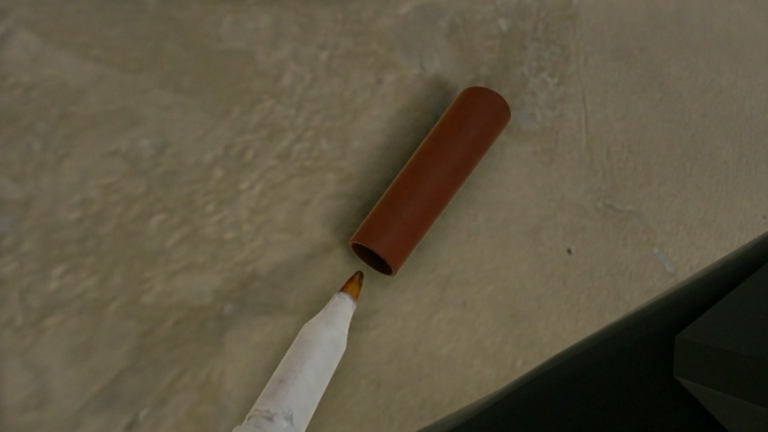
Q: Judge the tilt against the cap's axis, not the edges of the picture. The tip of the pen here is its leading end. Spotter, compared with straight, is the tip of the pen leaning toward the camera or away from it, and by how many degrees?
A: Away from the camera, 24°

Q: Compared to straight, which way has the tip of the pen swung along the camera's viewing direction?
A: Away from the camera

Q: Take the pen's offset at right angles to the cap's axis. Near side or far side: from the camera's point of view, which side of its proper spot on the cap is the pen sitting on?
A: Near side

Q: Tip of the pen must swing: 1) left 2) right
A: 2
